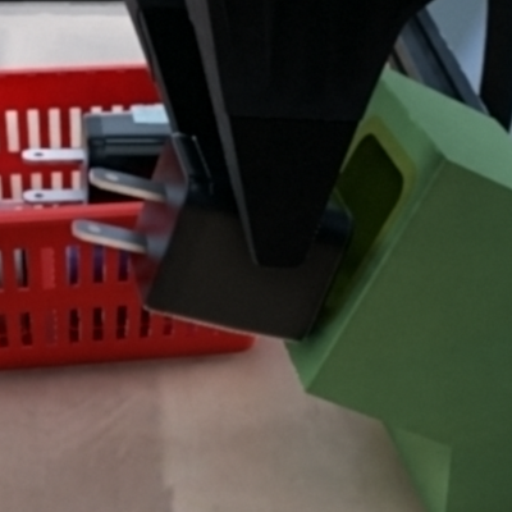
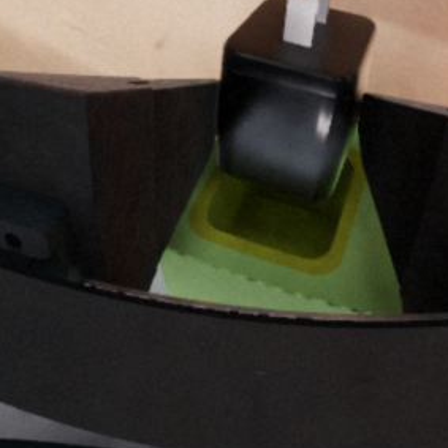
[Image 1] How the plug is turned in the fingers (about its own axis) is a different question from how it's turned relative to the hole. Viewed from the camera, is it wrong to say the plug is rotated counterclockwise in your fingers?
Yes
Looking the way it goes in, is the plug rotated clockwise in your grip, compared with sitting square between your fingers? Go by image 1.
Yes
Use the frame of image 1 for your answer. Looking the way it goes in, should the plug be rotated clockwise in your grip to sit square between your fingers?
No
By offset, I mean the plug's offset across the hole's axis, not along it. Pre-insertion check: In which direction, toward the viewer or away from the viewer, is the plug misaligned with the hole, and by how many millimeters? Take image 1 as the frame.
Away from the viewer, 0.9 mm
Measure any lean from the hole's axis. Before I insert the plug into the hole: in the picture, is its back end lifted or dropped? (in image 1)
Dropped
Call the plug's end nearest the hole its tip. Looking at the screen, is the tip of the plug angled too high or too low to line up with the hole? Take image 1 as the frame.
Too high
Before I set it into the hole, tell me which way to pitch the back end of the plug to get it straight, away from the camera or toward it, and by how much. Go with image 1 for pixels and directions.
Toward the camera by 2°
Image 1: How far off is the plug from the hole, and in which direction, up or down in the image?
10.6 mm down
